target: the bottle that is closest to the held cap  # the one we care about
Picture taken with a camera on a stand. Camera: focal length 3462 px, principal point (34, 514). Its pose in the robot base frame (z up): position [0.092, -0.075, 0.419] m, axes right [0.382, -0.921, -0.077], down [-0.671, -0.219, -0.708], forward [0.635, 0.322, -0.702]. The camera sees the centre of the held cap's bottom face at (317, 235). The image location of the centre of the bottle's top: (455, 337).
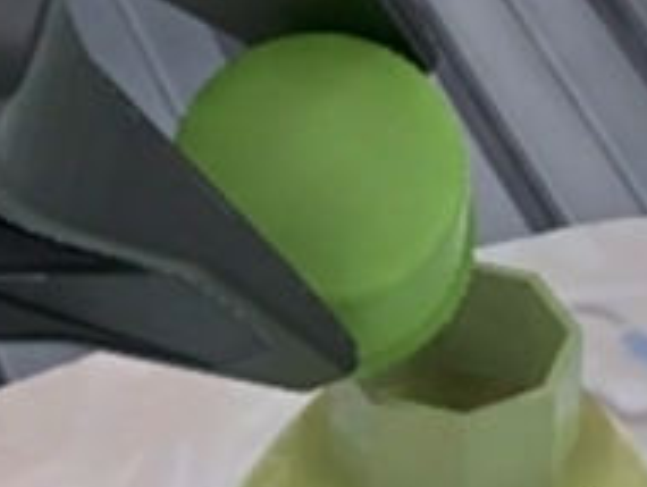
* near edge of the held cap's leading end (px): (315, 386)
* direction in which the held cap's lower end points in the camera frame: [0.08, 0.29, 0.95]
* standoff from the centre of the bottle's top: 10.5 mm
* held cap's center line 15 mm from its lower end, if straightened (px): (314, 123)
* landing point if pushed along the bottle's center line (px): (319, 310)
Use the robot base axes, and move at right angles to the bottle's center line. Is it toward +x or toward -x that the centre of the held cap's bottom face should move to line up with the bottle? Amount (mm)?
+x, 0.3 mm
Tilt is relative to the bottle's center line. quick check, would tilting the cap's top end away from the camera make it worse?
no
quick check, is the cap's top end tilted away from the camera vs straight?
no
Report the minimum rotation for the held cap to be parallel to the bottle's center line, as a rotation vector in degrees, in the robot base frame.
[-10, 27, 0]
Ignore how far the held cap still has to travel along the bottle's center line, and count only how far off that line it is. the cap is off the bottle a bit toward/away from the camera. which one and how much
away, 4.5 mm
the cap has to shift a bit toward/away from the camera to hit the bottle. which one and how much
toward, 4.5 mm
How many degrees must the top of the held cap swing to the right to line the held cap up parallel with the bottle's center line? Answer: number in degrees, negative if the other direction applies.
-0.9
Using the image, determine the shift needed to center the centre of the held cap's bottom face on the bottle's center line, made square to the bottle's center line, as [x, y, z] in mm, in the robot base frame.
[0.3, -15.0, 0.0]
